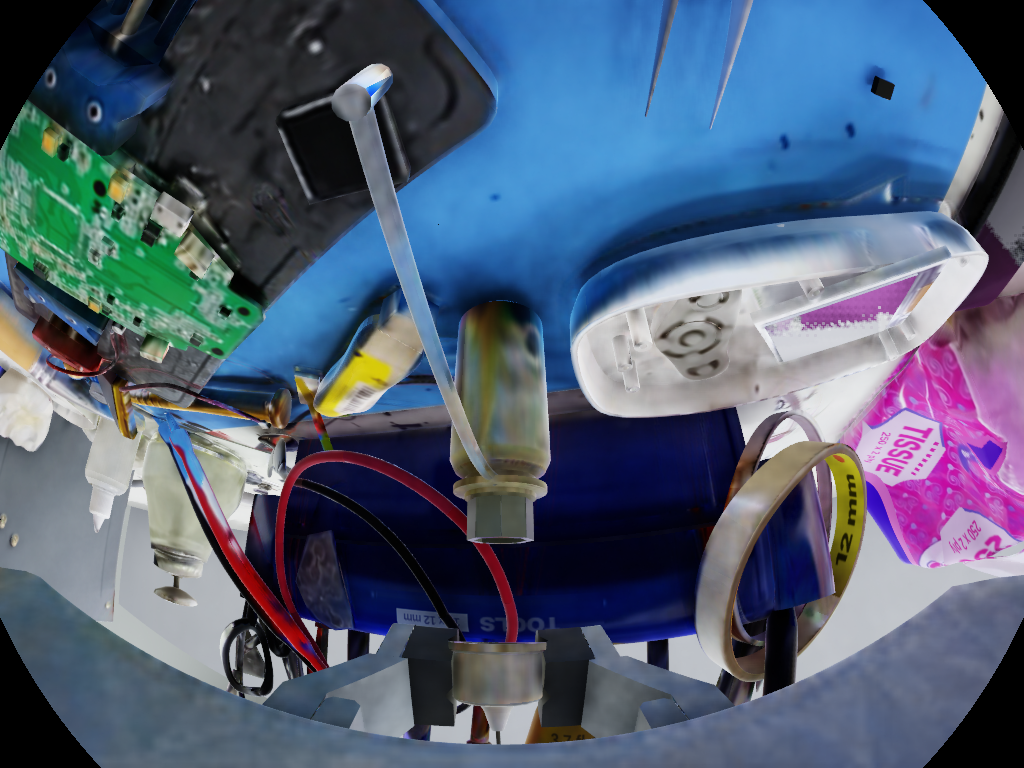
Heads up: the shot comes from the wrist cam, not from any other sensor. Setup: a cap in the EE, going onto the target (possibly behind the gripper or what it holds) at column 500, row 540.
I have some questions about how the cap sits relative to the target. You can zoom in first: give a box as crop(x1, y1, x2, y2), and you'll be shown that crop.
crop(380, 488, 660, 768)
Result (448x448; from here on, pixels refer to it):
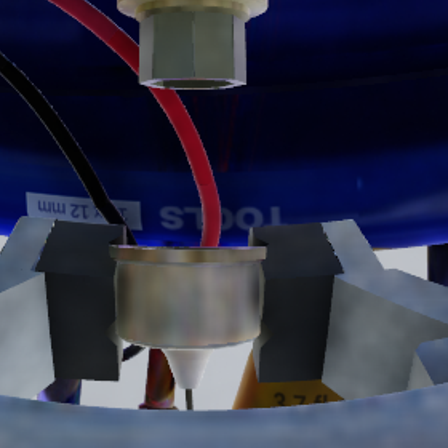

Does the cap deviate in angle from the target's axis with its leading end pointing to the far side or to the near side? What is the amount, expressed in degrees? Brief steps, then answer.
If it were straight, the cap would be seen about 99° from end-on
It's seen about 91° from end-on
Its rear end leans 99 - 91 = 8° to the near side, so its leading end points to the far side
Answer: 8° to the far side

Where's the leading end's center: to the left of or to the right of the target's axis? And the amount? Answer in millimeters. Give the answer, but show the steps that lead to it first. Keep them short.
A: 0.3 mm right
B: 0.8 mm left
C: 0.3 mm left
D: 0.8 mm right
Leading end at (187, 248), target at (192, 84)
Gap along the axis ≈ 21.9 mm
Pushed straight on, it lands at (186, 85)
Its miss has a component of 6.0 px left
Scale that way ≈ 7.71 px/mm
Offset = 6.0 / 7.71 = 0.8 mm
Answer: B
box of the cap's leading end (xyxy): [109, 245, 266, 250]
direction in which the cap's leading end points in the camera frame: [-0.01, -0.80, 0.60]
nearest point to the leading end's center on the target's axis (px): (194, 250)
